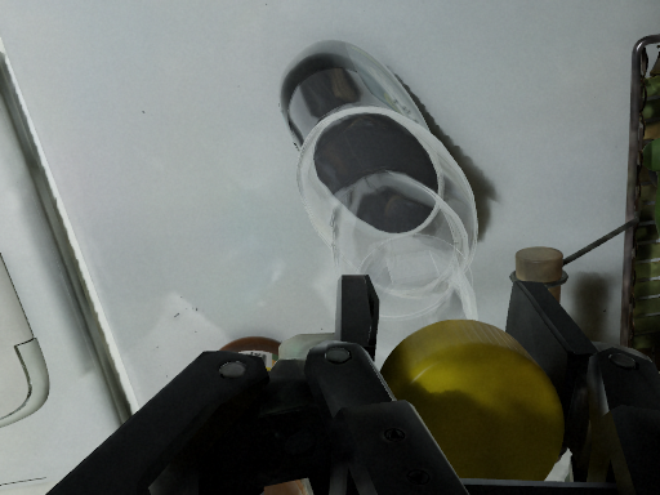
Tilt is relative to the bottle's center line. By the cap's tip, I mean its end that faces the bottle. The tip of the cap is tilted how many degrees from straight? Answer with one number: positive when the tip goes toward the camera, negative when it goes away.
-13°
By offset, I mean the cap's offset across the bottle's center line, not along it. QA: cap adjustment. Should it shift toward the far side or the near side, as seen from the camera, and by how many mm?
Near side, 1 mm
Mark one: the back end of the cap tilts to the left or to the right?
right
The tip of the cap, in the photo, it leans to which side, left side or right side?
left
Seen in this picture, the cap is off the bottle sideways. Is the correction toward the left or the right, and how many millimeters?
Toward the left, 2 mm
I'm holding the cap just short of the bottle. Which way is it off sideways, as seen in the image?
Right.
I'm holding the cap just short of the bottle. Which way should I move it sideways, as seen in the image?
Left.
